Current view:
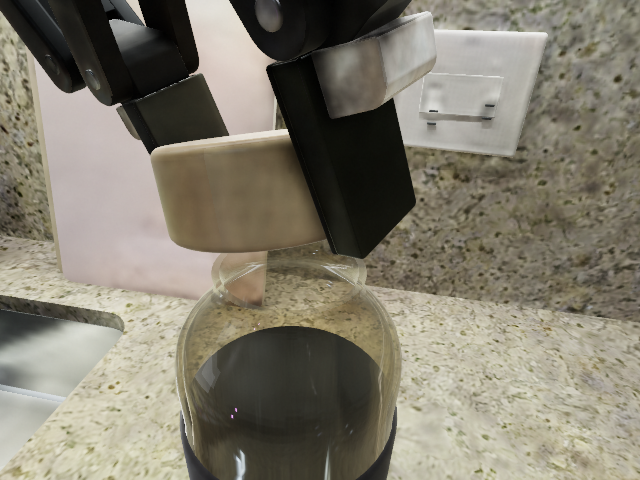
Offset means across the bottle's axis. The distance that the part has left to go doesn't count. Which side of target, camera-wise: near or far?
Near.
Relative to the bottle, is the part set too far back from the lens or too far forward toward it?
Too far forward toward the lens, 1.2 mm.
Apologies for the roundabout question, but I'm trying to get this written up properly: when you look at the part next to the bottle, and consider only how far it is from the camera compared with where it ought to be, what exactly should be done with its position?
Move it farther from the camera
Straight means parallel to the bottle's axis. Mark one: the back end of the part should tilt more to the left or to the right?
right
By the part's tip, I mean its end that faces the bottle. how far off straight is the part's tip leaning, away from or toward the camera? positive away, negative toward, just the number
-12°
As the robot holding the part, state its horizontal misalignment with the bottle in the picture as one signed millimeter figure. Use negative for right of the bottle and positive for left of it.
+3.5 mm
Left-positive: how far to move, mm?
-3.5 mm
